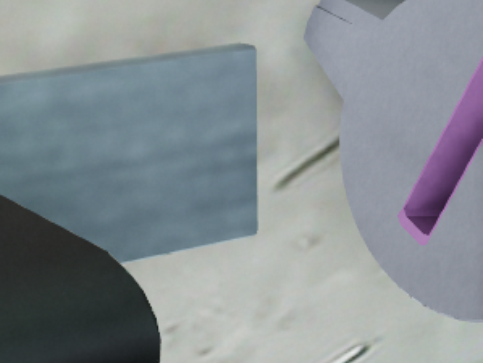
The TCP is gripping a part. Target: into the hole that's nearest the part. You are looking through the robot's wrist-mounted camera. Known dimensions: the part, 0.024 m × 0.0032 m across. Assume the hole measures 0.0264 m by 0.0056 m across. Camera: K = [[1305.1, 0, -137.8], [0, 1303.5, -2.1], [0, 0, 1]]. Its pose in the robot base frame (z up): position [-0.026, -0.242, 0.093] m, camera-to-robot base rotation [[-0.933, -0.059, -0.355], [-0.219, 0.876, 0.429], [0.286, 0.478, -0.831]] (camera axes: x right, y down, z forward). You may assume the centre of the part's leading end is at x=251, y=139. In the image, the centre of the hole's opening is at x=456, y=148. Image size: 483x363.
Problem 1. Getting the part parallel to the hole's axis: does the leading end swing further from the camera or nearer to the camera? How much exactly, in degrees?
Nearer, 2 deg
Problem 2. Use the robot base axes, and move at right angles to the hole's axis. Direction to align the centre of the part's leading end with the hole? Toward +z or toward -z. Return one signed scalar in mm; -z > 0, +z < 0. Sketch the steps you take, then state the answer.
Move toward the bottom of the picture ≈ 0.5 mm, along [0.00, 0.83, 0.55]
Move further from the camera ≈ 2.6 mm, along [0.00, 0.55, -0.83]
z: 0.5 × 0.55 + 2.6 × -0.83 = -1.9 mm
=> 1.9
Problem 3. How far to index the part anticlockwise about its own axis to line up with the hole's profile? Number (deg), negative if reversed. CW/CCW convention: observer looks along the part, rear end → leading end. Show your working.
Across its leading end, its midline runs from x=250, y=42 to x=251, y=233
Matched to the hole, that would run from x=279, y=57 to x=225, y=214
So it's rolled about 25° anticlockwise
=> -25
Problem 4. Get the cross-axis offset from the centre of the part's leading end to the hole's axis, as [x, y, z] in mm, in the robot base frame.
[0.0, 1.9, -1.9]
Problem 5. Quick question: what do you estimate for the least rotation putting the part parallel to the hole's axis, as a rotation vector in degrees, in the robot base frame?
[0, 7, -6]
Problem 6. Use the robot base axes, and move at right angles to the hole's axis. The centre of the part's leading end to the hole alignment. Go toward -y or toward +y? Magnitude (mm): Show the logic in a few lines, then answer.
Move toward the bottom of the picture ≈ 0.5 mm, along [0.00, 0.83, 0.55]
Move further from the camera ≈ 2.6 mm, along [0.00, 0.55, -0.83]
y: 0.5 × 0.83 + 2.6 × 0.55 = 1.8 mm
=> +y, 1.8 mm
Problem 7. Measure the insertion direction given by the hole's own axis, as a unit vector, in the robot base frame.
[-1.00, 0.00, 0.00]
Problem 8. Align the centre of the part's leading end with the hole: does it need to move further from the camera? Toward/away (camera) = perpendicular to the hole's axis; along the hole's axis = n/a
Yes
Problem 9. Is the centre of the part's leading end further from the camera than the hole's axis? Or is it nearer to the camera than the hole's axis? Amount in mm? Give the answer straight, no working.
Nearer, 2.6 mm
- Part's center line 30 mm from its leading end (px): x=41, y=175
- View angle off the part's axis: 51 deg
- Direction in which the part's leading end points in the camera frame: [0.91, -0.10, 0.40]
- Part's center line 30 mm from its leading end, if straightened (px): x=34, y=133
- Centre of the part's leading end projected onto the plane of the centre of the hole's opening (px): x=471, y=144
